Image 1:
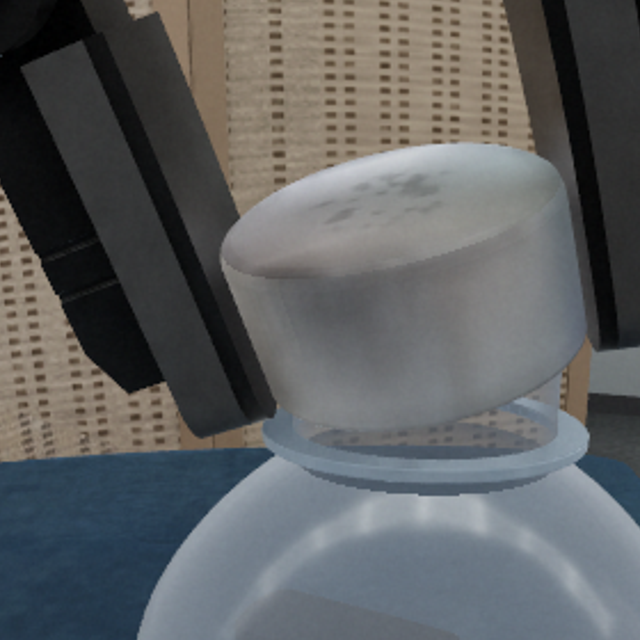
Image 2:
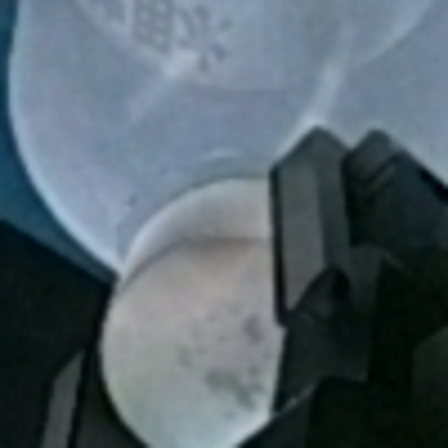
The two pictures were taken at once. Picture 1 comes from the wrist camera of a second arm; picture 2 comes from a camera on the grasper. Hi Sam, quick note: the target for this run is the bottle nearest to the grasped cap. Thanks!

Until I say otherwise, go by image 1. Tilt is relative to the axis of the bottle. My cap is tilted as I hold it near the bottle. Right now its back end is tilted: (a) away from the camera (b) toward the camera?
b
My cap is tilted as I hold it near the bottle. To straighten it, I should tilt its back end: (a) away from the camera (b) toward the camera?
a
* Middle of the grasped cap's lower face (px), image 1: (425, 341)
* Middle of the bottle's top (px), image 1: (425, 420)
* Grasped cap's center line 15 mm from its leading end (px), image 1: (385, 197)
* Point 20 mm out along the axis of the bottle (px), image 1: (428, 214)
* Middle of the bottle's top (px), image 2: (250, 252)
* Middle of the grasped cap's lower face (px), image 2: (251, 302)
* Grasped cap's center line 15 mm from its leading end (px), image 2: (241, 364)
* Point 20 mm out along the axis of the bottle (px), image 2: (248, 386)
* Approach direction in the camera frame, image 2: [0.02, -0.69, 0.73]
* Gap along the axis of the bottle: 7.8 mm
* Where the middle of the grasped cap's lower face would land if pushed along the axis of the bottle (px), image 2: (252, 252)
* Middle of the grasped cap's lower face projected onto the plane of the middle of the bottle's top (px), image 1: (423, 419)
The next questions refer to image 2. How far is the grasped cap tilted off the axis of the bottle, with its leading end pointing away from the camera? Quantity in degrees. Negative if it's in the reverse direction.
22
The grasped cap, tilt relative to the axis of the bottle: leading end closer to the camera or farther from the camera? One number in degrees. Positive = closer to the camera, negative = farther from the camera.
-22
